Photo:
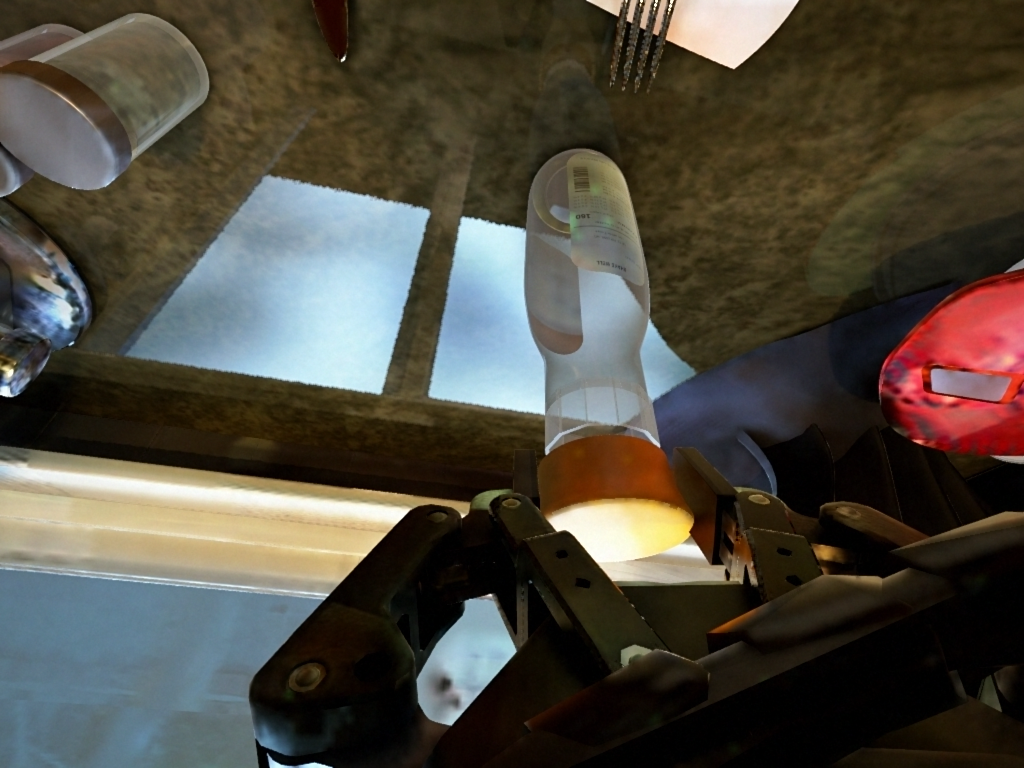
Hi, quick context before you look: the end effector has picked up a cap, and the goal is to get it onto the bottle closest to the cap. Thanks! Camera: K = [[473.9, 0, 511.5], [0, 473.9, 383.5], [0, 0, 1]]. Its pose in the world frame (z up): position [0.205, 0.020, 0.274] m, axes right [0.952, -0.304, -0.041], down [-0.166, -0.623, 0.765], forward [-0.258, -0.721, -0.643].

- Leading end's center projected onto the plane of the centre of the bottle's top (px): x=600, y=455
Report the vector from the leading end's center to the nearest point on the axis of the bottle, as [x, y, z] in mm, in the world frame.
[0.3, 0.0, 0.0]
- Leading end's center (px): x=601, y=469
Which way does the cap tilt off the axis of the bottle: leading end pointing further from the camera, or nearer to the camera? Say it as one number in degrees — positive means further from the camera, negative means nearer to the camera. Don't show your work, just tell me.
-2
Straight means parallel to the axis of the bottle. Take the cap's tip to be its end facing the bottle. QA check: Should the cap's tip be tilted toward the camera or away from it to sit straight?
The tip should be tilted 2° away from the camera.
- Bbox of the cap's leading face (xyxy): [537, 434, 667, 497]
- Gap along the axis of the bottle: 6 mm
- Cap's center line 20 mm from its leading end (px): x=609, y=523
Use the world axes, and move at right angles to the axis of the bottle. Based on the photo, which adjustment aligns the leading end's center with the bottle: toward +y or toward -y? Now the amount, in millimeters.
0 mm
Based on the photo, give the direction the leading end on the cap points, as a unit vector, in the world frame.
[-0.03, 0.03, -1.00]
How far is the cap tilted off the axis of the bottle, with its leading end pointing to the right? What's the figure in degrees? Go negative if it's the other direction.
-2
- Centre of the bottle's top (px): x=601, y=455
